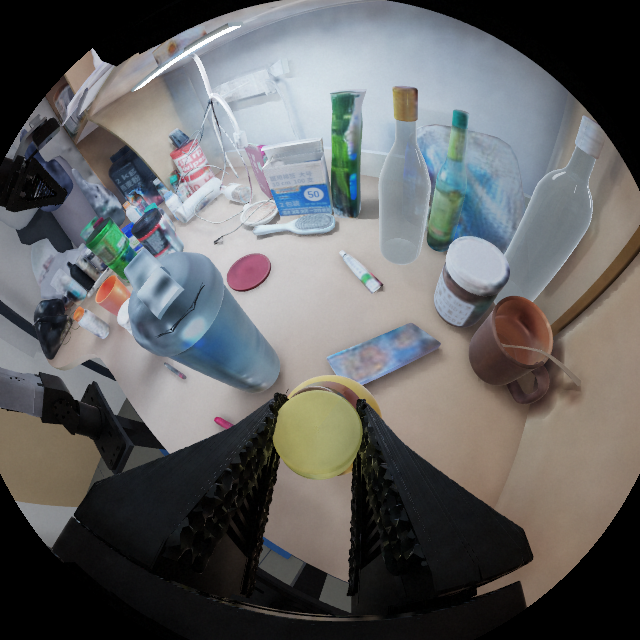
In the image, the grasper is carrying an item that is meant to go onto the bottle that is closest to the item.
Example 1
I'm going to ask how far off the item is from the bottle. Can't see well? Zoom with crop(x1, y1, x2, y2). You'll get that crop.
crop(230, 330, 400, 500)
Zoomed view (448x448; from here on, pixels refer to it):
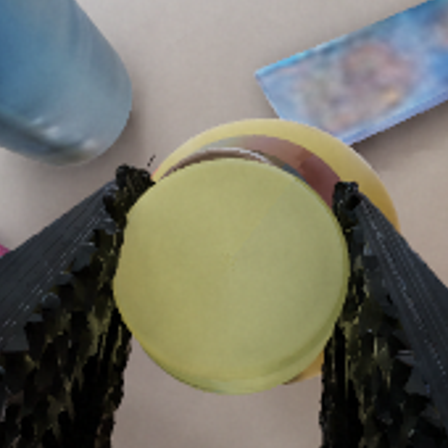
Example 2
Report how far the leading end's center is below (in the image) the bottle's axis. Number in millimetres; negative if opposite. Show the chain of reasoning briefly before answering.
Leading end at (233, 293), bottle at (217, 223)
Gap along the axis ≈ 6.7 mm
Pushed straight on, it lands at (240, 294)
Its miss has a component of 71.0 px toward the bottom of the picture
Scale that way ≈ 6.18 px/mm
Offset = 71.0 / 6.18 = 11.5 mm
=> 11.5
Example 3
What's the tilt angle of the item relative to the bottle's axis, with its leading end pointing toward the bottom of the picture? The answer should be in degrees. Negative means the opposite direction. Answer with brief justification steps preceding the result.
Leading end at (233, 293)
10 mm back along its center line: (231, 276)
If it were straight, that would be at (220, 292)
The difference has a component of 16.5 px toward the top of the picture
At about 7.39 px/mm, that's 16.5 / 7.39 = 2.2 mm
Its rear end leans asin(2.2 / 10) = 13° that way, so its leading end points toward the bottom of the picture
=> 13
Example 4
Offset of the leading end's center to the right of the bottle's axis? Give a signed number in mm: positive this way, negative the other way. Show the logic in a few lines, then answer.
Leading end at (233, 293), bottle at (217, 223)
Gap along the axis ≈ 6.7 mm
Pushed straight on, it lands at (240, 294)
Its miss has a component of 23.1 px to the right
Scale that way ≈ 6.3 px/mm
Offset = 23.1 / 6.3 = 3.7 mm
=> 3.7
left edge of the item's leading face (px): (129, 287)
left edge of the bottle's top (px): (142, 223)
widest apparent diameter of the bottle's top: 154 px
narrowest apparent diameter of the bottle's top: 148 px
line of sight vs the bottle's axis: 13°
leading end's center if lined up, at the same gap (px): (209, 218)
